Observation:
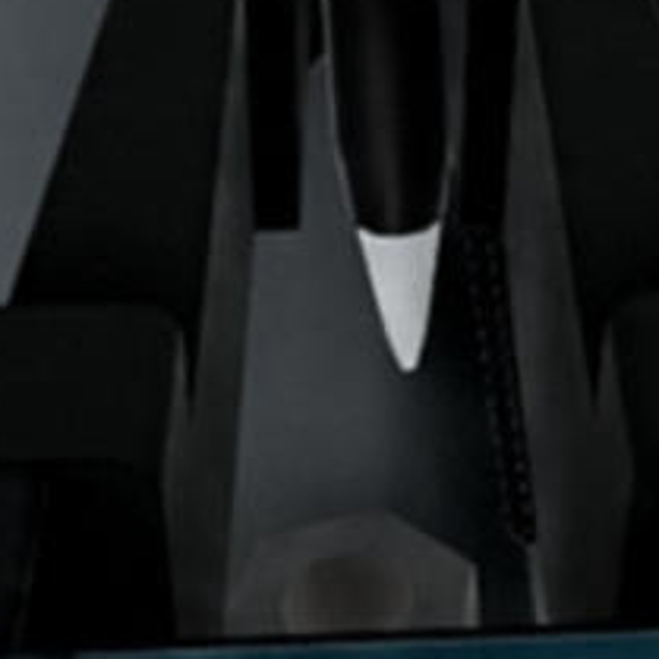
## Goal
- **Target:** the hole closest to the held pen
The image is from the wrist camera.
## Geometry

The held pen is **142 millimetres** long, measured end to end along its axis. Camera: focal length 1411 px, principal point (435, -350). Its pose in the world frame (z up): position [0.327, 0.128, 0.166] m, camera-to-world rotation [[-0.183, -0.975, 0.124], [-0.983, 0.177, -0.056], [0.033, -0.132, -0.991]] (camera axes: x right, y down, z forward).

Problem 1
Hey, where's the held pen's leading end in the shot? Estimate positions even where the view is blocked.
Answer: (408, 365)
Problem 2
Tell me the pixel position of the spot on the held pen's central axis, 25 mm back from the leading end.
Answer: (391, 108)
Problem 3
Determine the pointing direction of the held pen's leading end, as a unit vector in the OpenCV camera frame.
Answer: [0.06, 0.99, 0.12]
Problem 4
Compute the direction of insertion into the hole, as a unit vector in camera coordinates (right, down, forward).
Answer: [0.05, 0.99, 0.12]
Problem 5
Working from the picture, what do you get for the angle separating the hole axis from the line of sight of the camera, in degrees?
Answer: 50°
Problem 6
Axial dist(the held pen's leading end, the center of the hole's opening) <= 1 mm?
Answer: No
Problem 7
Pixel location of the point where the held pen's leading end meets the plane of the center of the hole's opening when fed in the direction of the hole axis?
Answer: (417, 535)
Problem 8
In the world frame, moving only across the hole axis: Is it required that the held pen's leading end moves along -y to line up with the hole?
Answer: No
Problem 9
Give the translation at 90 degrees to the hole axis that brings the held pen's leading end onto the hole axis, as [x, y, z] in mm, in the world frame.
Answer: [-0.9, 6.7, 7.0]
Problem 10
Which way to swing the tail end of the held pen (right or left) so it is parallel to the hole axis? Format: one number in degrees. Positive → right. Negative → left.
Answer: 1
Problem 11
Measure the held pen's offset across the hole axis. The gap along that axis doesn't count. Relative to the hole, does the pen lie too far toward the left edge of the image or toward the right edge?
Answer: It lies too far toward the right edge.
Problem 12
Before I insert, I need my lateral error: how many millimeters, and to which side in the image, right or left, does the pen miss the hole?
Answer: 6.7 mm, right
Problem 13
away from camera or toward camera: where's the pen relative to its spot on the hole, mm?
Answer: away from camera, 7.0 mm
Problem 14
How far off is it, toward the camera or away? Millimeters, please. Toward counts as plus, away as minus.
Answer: -7.0 mm
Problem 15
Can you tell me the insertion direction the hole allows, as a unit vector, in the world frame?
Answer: [-0.96, 0.12, -0.24]
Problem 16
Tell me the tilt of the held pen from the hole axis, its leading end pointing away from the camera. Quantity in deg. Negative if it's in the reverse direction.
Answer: 0
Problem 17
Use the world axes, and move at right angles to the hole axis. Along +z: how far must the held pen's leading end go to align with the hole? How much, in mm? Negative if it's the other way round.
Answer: 7.0
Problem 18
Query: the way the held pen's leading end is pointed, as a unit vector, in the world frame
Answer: [-0.96, 0.11, -0.25]
